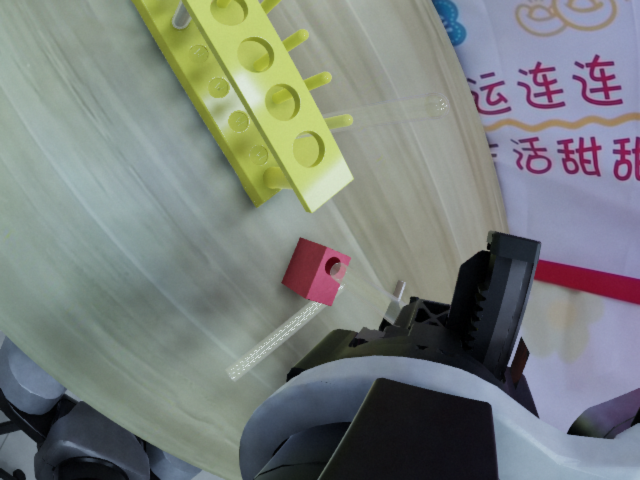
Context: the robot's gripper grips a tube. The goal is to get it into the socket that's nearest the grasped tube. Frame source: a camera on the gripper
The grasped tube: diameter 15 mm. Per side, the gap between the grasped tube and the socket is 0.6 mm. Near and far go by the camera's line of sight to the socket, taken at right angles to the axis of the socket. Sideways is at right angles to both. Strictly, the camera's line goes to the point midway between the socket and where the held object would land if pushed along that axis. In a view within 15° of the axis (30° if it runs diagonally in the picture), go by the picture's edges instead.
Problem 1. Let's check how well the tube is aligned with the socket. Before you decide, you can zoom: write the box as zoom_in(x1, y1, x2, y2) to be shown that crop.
zoom_in(290, 210, 400, 320)
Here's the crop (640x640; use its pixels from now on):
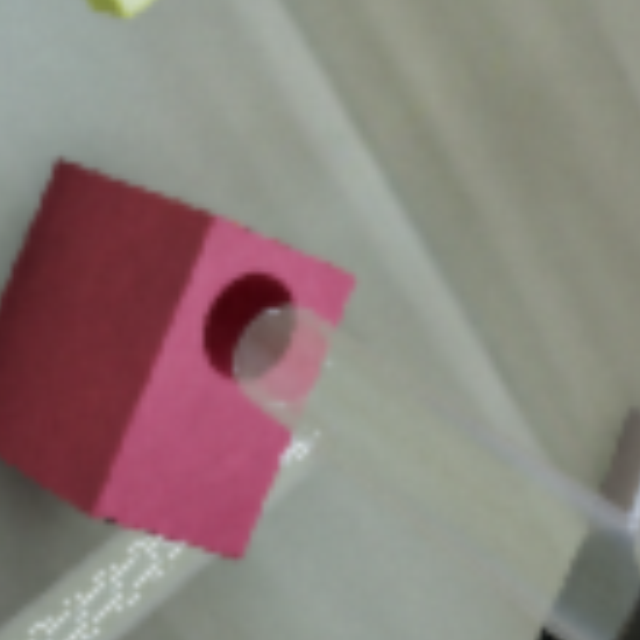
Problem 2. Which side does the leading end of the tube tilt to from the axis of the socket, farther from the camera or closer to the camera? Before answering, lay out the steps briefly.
If it were straight, the tube would be seen about 40° from end-on
It's seen about 26° from end-on
Its back end leans 40 - 26 = 14° closer to the camera, so its leading end points farther from the camera
So: Farther
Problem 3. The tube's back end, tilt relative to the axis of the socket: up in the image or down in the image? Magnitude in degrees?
5 degrees down
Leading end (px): (283, 357)
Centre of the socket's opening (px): (250, 327)
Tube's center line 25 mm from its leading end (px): (355, 408)
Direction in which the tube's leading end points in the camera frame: [-0.31, -0.17, 0.94]
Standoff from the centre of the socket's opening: 10.7 mm
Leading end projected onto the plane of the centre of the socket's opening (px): (240, 338)
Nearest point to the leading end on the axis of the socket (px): (294, 346)
